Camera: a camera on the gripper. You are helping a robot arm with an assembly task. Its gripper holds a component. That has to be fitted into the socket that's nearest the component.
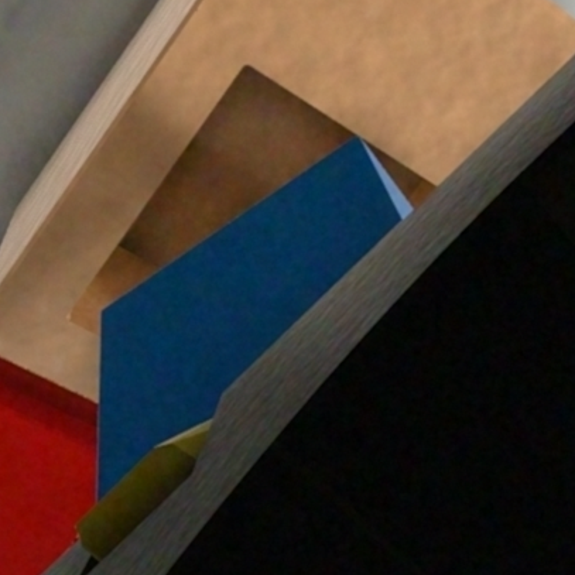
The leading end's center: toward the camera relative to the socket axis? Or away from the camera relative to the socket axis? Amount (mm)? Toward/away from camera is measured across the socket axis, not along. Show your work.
Leading end at (313, 320), socket at (286, 269)
Gap along the axis ≈ 12.5 mm
Pushed straight in, it lands at (300, 268)
Its miss has a component of 3.1 px away from the camera
Scale that way ≈ 7.56 px/mm
Offset = 3.1 / 7.56 = 0.4 mm
=> Away, 0.4 mm
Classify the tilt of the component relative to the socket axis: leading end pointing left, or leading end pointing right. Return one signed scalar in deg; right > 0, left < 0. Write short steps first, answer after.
Leading end at (313, 320)
10 mm back along its center line: (331, 379)
If it were straight, that would be at (326, 369)
The difference has a component of 3.2 px right
At about 10.26 px/mm, that's 3.2 / 10.26 = 0.3 mm
Its tail end leans asin(0.3 / 10) = 2° that way, so its leading end points left
=> -2
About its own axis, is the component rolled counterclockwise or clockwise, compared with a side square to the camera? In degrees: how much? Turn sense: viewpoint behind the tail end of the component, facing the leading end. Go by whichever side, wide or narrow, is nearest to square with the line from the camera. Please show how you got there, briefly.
Across its leading end, its midline runs from (193, 402) to (434, 237)
Square to the camera, that would run from (169, 367) to (451, 274)
So it's rolled about 20° counterclockwise
=> Counterclockwise, 20°
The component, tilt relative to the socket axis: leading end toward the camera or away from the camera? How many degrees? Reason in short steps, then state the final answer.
Leading end at (313, 320)
10 mm back along its center line: (331, 379)
If it were straight, that would be at (326, 369)
The difference has a component of 11.3 px away from the camera
At about 8.79 px/mm, that's 11.3 / 8.79 = 1.3 mm
Its tail end leans asin(1.3 / 10) = 7° that way, so its leading end points toward the camera
=> Toward, 7°
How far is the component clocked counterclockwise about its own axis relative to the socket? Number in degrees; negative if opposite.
-20
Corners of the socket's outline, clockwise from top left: (245, 62), (493, 222), (322, 448), (64, 318)
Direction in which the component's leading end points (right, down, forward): [-0.26, -0.40, 0.88]
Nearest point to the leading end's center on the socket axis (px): (298, 320)
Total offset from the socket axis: 1.7 mm
